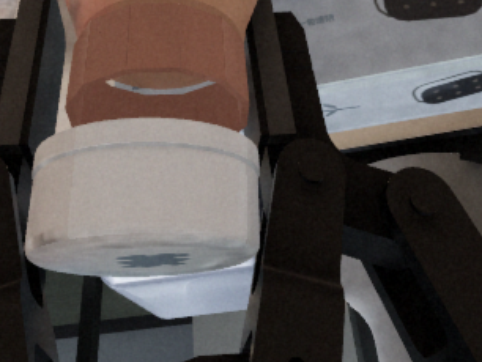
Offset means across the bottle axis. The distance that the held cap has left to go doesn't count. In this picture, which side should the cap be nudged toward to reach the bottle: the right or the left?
It should be nudged toward the right.
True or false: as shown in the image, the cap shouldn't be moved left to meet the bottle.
True
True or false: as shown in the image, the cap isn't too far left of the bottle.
False
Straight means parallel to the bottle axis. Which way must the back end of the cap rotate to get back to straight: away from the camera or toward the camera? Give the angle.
Toward the camera, 7°
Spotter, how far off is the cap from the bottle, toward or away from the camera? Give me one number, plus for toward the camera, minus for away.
-2.6 mm
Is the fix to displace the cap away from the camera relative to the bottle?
No
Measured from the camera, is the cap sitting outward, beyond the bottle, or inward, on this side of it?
Outward
